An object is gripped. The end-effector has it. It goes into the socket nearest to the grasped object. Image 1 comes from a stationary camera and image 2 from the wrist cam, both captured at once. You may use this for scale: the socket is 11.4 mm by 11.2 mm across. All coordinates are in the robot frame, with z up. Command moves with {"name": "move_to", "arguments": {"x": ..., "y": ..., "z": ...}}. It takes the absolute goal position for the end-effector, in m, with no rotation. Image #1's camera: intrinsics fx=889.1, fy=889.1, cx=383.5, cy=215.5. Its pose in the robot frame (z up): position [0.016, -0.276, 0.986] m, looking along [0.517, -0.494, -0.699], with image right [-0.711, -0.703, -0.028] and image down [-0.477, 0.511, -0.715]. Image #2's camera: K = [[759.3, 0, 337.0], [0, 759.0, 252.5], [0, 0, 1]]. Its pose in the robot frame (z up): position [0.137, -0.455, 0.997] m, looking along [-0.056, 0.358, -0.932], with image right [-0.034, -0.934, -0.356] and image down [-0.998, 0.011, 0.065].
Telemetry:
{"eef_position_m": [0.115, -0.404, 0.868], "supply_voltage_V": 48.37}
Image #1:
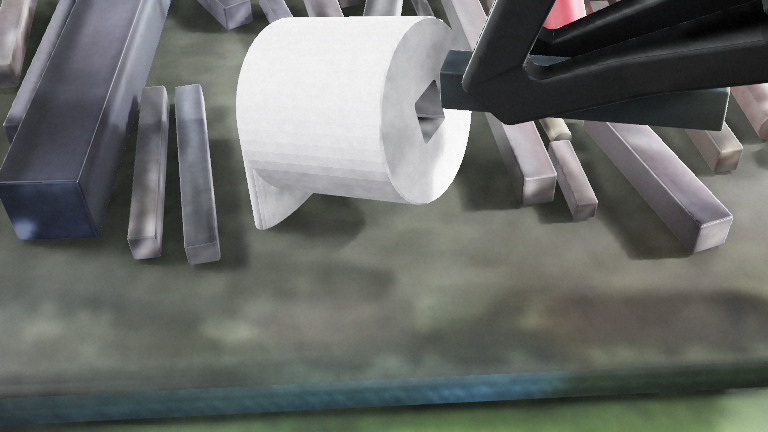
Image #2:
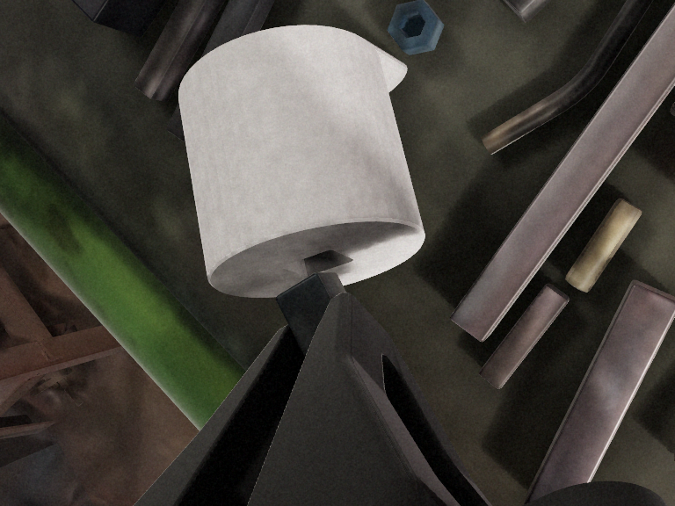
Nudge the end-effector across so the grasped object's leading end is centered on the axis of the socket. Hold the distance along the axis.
{"name": "move_to", "arguments": {"x": 0.113, "y": -0.404, "z": 0.860}}
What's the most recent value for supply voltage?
48.37 V
